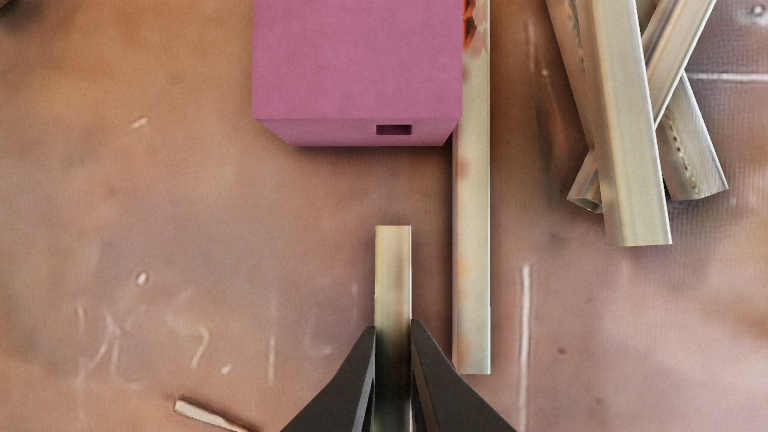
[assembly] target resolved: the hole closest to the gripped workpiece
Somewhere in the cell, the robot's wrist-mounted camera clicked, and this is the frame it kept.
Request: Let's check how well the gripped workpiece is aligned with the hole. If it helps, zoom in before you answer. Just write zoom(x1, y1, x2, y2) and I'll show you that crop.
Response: zoom(210, 90, 520, 400)
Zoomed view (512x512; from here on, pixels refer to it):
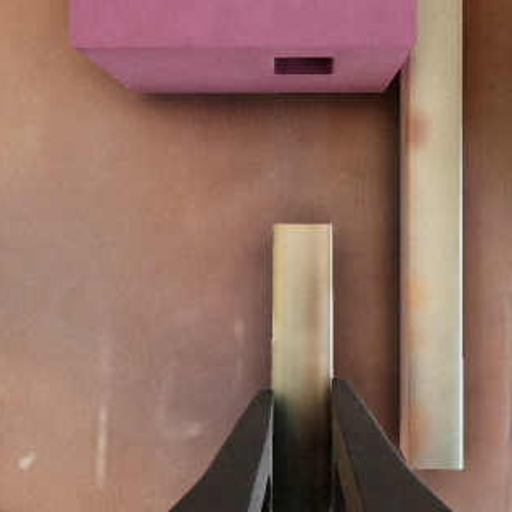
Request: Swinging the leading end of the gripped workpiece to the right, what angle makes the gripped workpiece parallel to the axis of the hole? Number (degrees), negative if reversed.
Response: 0
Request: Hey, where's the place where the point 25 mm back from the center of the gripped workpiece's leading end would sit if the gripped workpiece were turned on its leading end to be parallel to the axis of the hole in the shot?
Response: (303, 346)
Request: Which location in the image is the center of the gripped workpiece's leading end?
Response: (303, 227)
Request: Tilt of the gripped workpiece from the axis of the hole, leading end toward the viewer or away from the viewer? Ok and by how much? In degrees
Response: 8° away
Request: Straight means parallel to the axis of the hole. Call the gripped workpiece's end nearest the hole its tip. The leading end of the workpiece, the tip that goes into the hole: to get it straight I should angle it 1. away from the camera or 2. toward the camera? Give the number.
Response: 2
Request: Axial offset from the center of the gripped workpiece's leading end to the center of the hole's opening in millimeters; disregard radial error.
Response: 33 mm
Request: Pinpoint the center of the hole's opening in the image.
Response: (303, 66)
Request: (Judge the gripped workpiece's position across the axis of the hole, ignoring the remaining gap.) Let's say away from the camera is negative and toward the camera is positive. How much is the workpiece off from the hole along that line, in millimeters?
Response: -6 mm
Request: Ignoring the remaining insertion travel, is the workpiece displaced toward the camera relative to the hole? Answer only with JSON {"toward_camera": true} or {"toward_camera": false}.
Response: {"toward_camera": false}
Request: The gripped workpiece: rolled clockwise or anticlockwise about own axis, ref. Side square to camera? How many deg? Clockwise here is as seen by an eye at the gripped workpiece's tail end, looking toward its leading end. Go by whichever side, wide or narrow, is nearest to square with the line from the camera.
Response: 1° anticlockwise
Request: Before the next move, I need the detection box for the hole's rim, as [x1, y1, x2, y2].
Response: [270, 57, 337, 74]
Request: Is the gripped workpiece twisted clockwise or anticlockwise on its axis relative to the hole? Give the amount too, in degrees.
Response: 1° anticlockwise
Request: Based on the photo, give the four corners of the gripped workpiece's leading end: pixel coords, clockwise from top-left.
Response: (273, 223), (333, 224), (330, 230), (276, 230)
